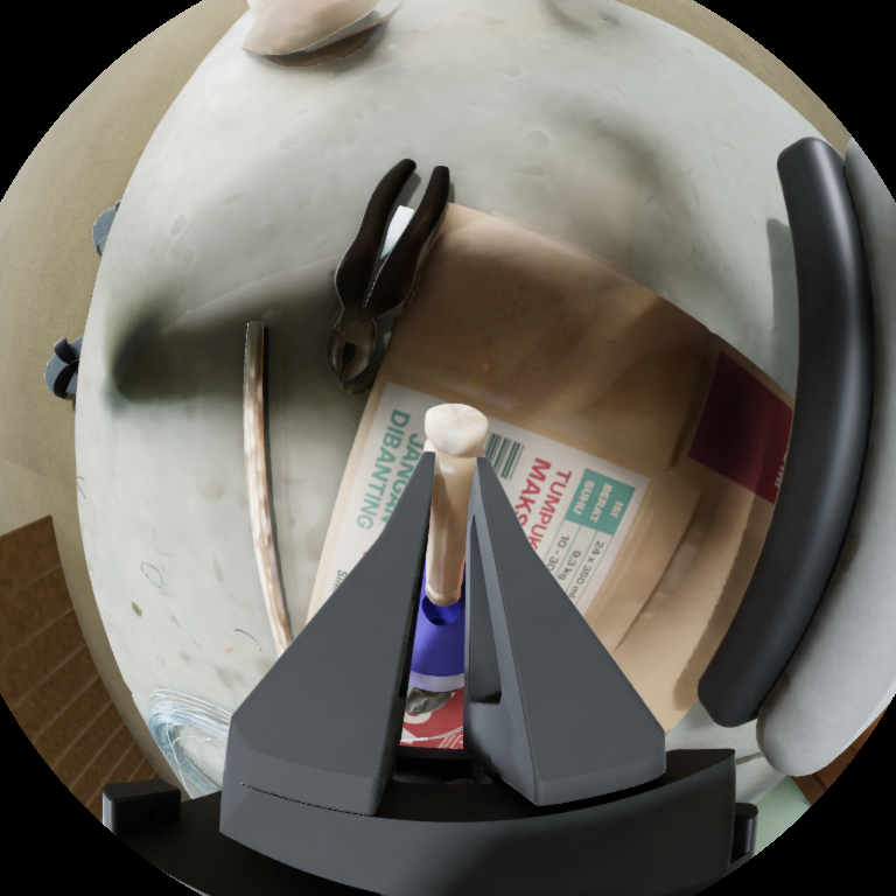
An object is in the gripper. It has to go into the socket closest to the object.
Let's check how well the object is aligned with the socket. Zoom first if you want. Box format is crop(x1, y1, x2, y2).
crop(360, 490, 510, 640)
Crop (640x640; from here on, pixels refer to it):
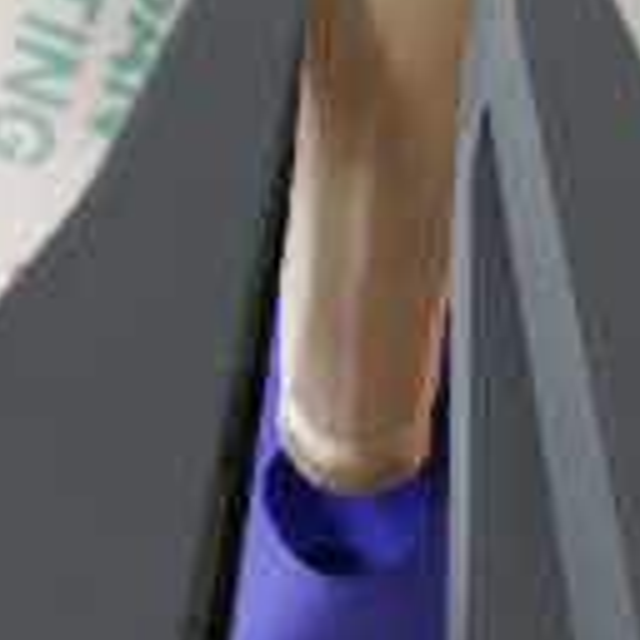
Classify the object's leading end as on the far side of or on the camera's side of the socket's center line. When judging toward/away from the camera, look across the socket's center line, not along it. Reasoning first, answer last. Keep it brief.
Leading end at (352, 433), socket at (344, 498)
Gap along the axis ≈ 4.9 mm
Pushed straight in, it lands at (351, 452)
Its miss has a component of 46.5 px away from the camera
Scale that way ≈ 9.1 px/mm
Offset = 46.5 / 9.1 = 5.1 mm
So: Far side
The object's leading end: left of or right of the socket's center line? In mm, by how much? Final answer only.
0.4 mm right
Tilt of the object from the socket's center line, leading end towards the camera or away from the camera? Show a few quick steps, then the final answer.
If it were straight, the object would be seen about 23° from end-on
It's seen about 32° from end-on
Its tail end leans 32 - 23 = 9° away from the camera, so its leading end points towards the camera
So: Towards
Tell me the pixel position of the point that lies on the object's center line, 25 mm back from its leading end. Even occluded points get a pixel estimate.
(365, 279)
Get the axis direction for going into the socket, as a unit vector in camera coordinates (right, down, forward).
[-0.04, 0.72, 0.69]
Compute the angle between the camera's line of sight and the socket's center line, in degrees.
21
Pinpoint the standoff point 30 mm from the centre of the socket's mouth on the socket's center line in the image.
(351, 372)
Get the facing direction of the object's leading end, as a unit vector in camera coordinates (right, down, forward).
[-0.05, 0.82, 0.57]
